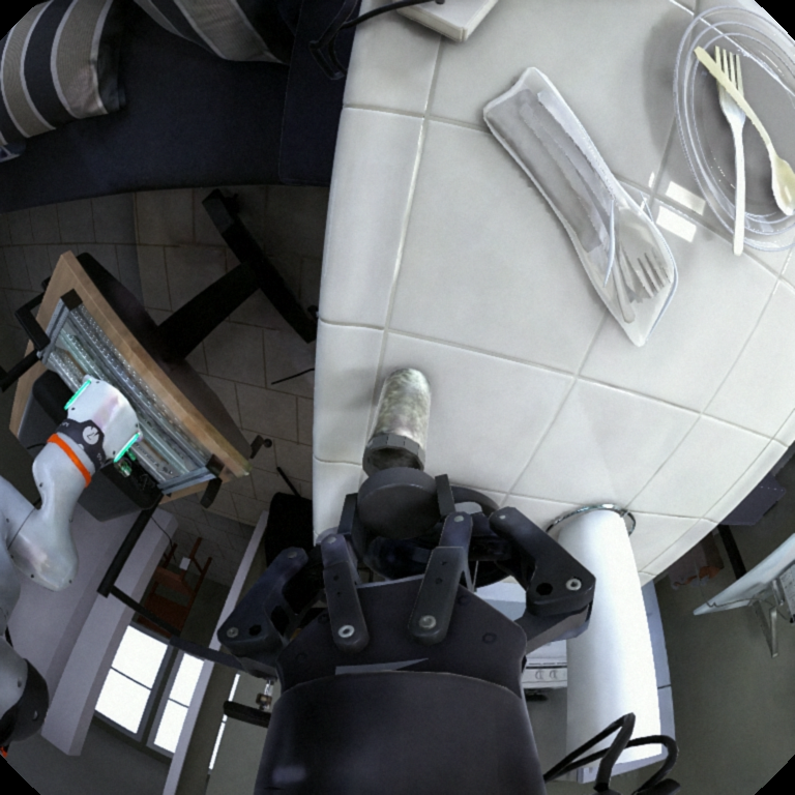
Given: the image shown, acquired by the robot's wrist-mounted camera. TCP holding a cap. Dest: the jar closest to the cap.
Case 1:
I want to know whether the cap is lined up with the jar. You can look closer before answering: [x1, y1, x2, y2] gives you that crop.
[320, 380, 480, 540]
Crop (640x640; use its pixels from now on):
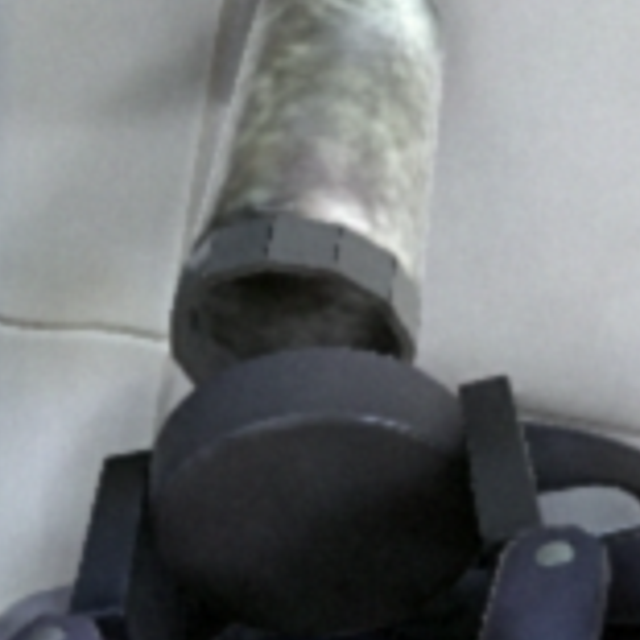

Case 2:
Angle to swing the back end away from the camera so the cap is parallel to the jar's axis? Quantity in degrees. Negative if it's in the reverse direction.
+8

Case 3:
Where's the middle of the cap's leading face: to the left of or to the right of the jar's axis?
right

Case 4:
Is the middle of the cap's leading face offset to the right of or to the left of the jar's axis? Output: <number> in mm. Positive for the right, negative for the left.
+6.5

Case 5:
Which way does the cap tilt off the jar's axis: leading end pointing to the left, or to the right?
left

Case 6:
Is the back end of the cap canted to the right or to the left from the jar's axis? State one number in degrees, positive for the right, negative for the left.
+10

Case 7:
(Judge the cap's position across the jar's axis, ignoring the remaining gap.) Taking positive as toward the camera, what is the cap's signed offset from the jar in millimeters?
+11.1 mm

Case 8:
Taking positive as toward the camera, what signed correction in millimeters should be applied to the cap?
-11.1 mm
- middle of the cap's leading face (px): [316, 467]
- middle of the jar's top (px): [290, 352]
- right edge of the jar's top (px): [415, 372]
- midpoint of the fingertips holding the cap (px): [319, 470]
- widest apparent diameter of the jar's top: 250 px
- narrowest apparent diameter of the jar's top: 162 px
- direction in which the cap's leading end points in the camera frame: [-0.06, -0.52, 0.85]
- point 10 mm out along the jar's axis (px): [281, 400]
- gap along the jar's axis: 29.7 mm
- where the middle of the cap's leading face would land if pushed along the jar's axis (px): [340, 311]
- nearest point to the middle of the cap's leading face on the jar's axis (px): [262, 504]
